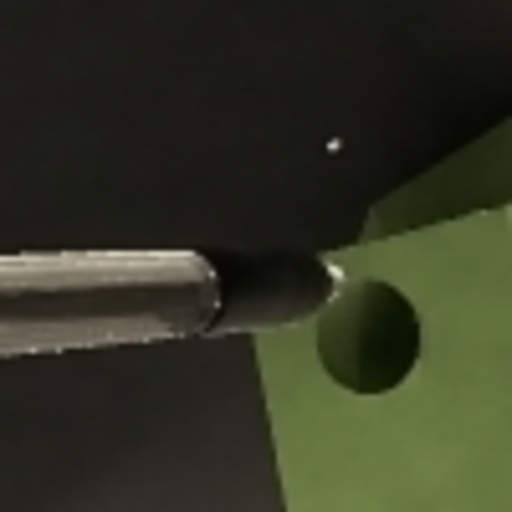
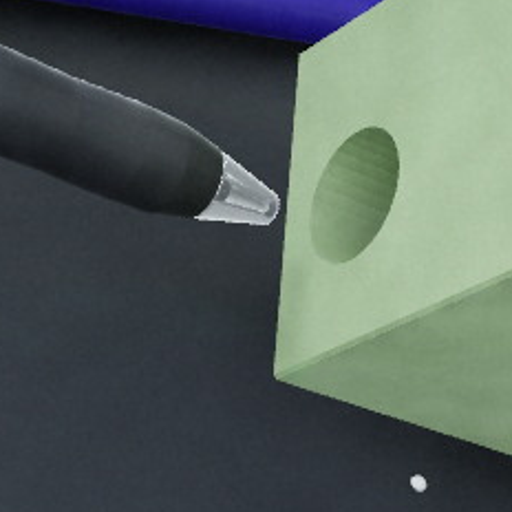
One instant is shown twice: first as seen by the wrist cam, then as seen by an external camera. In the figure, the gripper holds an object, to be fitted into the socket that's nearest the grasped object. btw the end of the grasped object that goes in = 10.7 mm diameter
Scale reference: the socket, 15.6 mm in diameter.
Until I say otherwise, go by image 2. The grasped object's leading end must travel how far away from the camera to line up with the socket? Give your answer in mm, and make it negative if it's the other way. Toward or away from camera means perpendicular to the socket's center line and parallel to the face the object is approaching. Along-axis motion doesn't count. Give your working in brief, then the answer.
Image 2: leading end at [270, 209], socket at [353, 195]
Image 1: leading end at [334, 281], socket at [367, 336]
Let g be the gap along the axis, d the offset away from image 2's camera, and s the offset downward in image 2
s ≈ 4.8 mm
In image 2 it looks 7.7 mm out along the axis: 0.85 g + 0.53 d - 0.01 s = 7.7
In image 1 it looks -7.8 mm across the axis (down is positive): -0.9 d - 0.44 s = -7.8
Solving: g = 5.2 mm, d = 6.3 mm
So: -6.3

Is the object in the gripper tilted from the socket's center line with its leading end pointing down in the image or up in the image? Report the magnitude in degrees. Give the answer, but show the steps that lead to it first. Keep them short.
Leading end at [270, 209]
20 mm back along its center line: [113, 146]
If it were straight, that would be at [112, 149]
The difference has a component of 2.7 px up in the image
At about 9.73 px/mm, that's 2.7 / 9.73 = 0.3 mm
Its tail end leans asin(0.3 / 20) = 1° that way, so its leading end points down in the image
So: down, 1°
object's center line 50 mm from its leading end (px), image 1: [137, 295]
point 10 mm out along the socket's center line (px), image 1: [334, 340]
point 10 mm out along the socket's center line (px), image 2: [277, 164]
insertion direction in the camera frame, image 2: [0.77, 0.32, 0.55]
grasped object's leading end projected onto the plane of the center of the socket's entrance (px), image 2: [308, 224]
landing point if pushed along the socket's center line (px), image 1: [350, 280]

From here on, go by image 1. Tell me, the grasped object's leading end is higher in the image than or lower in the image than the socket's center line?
higher

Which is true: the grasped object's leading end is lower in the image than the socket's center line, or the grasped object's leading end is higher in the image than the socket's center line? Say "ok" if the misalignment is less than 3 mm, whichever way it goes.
higher

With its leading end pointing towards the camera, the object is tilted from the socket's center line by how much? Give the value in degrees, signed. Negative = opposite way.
-1

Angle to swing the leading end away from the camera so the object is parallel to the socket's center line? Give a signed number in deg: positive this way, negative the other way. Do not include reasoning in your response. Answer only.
-1

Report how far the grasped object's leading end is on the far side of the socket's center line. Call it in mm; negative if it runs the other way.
1.8

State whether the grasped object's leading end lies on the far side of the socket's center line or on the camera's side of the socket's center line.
far side
